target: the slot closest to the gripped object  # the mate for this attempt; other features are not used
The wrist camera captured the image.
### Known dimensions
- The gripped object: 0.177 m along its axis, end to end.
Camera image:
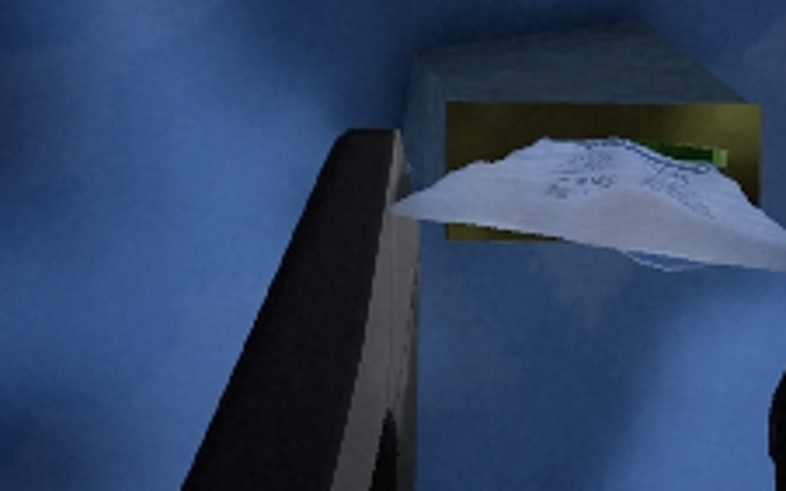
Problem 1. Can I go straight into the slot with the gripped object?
Yes. It's lined up and straight, so slide it straight in.
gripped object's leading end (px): (630, 153)
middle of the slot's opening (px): (631, 151)
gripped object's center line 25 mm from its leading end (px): (629, 158)
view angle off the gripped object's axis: 1.6 degrees
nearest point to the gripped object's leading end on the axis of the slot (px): (633, 155)
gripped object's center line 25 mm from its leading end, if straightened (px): (632, 157)
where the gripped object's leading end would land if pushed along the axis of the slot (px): (628, 149)
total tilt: 0.9 degrees
